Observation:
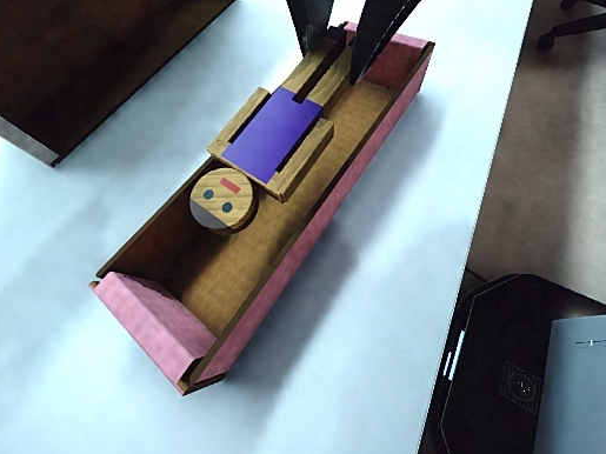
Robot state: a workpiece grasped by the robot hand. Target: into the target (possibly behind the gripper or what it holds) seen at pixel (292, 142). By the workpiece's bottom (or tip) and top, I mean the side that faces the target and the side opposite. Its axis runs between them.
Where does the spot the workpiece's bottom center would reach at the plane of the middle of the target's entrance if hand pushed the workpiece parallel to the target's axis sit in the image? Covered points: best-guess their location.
(291, 146)
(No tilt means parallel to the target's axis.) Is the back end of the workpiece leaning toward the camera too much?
Yes
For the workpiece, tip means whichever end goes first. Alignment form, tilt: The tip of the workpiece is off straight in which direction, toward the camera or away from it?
The tip is off straight by 9° away from the camera.
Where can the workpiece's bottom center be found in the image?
(287, 130)
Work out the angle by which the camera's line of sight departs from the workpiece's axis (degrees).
34
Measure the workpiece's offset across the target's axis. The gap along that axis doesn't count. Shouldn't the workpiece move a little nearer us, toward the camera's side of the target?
No
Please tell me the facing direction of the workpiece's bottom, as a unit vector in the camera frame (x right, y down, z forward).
[0.11, 0.36, 0.93]
